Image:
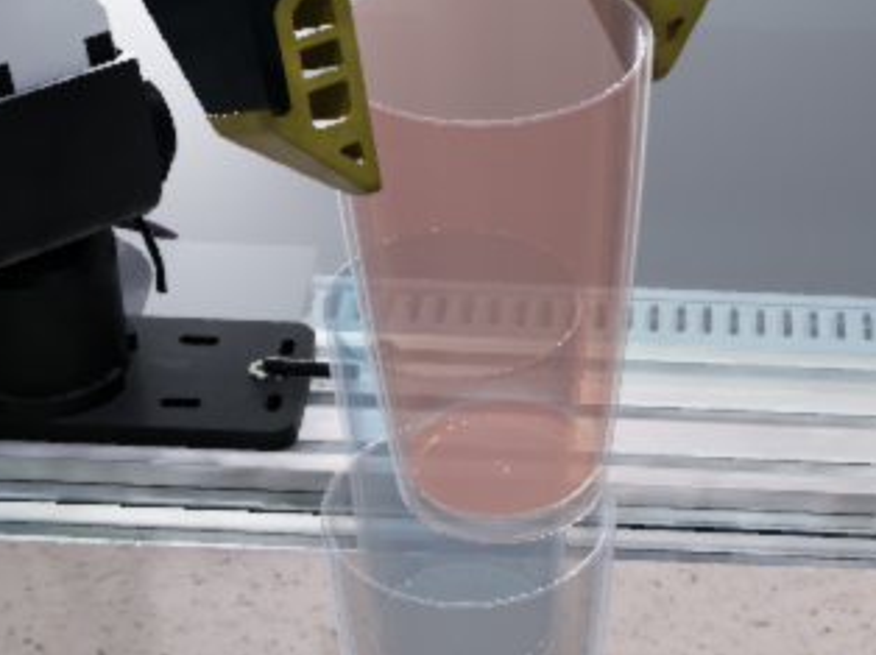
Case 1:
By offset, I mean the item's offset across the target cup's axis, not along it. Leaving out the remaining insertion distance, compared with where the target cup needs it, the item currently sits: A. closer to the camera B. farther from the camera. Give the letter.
B
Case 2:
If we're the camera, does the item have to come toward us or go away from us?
toward us
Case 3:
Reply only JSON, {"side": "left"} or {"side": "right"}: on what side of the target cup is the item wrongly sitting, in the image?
{"side": "right"}
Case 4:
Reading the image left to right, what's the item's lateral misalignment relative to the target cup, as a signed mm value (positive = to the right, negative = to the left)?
+9.5 mm
